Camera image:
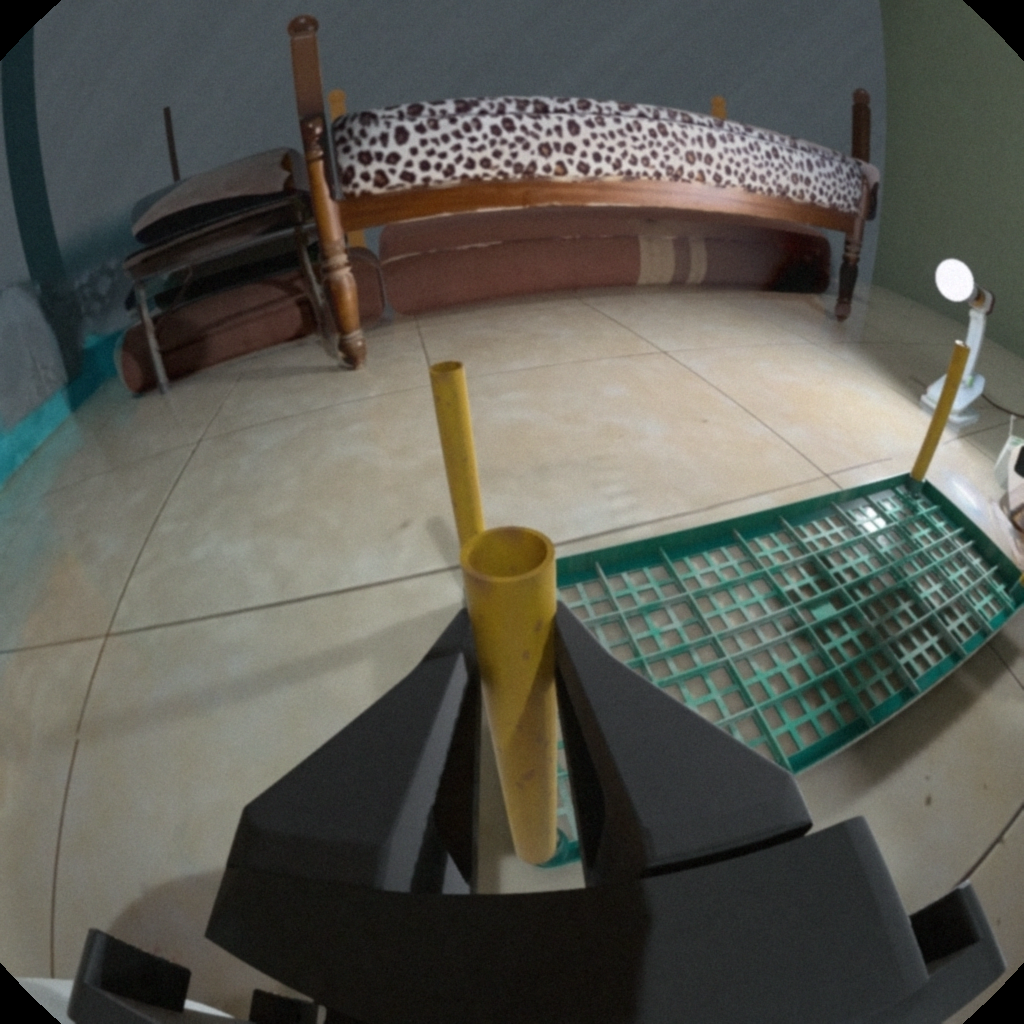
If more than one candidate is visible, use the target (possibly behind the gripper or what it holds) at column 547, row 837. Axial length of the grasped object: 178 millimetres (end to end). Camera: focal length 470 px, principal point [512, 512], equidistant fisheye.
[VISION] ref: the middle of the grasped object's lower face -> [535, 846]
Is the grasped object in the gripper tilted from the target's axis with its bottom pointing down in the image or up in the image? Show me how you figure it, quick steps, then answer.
Bottom at [535, 846]
50 mm back along its center line: [531, 809]
If it were straight, that would be at [532, 826]
The difference has a component of 17.0 px up in the image
At about 2.31 px/mm, that's 17.0 / 2.31 = 7.4 mm
Its rear end leans asin(7.4 / 50) = 9° that way, so its bottom points down in the image
So: down
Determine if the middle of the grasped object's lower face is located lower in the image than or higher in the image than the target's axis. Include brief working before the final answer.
Bottom at [535, 846], target at [547, 837]
Gap along the axis ≈ 4.8 mm
Pushed straight on, it lands at [535, 848]
Its miss has a component of 10.2 px down in the image
Scale that way ≈ 1.84 px/mm
Offset = 10.2 / 1.84 = 5.5 mm
So: lower
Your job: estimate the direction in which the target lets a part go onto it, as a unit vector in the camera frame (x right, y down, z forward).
[0.07, 0.77, 0.63]
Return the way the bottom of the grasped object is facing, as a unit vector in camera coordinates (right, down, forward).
[0.07, 0.86, 0.51]
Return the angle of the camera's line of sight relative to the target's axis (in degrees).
11
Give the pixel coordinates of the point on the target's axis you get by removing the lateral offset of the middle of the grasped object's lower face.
[546, 835]
